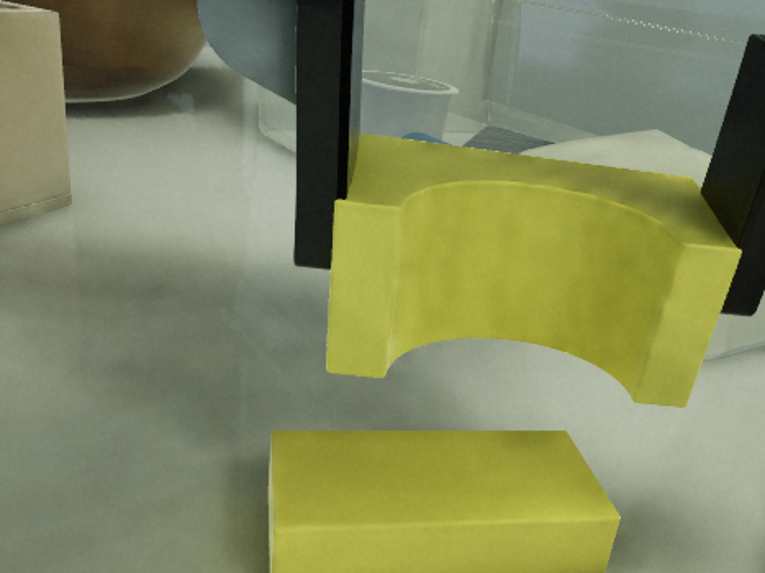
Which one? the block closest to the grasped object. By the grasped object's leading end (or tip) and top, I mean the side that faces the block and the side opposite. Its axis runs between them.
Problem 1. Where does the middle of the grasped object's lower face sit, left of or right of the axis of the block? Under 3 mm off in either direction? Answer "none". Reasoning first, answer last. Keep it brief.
Leading end at (505, 343), block at (442, 471)
Gap along the axis ≈ 23.7 mm
Pushed straight on, it lands at (484, 455)
Its miss has a component of 38.7 px right
Scale that way ≈ 5.41 px/mm
Offset = 38.7 / 5.41 = 7.2 mm
Answer: right
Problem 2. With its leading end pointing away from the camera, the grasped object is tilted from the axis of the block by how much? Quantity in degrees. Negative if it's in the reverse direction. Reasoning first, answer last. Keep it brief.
If it were straight, the grasped object would be seen about 66° from end-on
It's seen about 58° from end-on
Its top leans 66 - 58 = 8° toward the camera, so its leading end points away from the camera
Answer: 8
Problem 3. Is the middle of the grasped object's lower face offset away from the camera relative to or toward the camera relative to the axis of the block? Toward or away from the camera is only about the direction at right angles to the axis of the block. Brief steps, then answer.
Leading end at (505, 343), block at (442, 471)
Gap along the axis ≈ 23.7 mm
Pushed straight on, it lands at (484, 455)
Its miss has a component of 22.9 px away from the camera
Scale that way ≈ 2.99 px/mm
Offset = 22.9 / 2.99 = 7.7 mm
Answer: away
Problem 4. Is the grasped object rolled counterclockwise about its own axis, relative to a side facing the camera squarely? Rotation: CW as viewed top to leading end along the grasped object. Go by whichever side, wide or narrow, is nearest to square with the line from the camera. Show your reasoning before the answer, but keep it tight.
Across its leading end, its midline runs from (336, 325) to (667, 360)
Square to the camera, that would run from (341, 312) to (671, 375)
So it's rolled about 9° counterclockwise
Answer: yes
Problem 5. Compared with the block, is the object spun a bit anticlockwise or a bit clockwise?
clockwise
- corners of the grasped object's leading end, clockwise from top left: (345, 285), (650, 319), (687, 409), (325, 374)
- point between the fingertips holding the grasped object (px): (519, 288)
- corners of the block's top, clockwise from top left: (269, 427), (568, 428), (624, 517), (272, 530)
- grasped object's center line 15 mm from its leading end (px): (520, 268)
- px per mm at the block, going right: 5.5
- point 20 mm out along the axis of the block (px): (458, 374)
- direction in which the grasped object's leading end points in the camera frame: [-0.15, 0.82, 0.55]
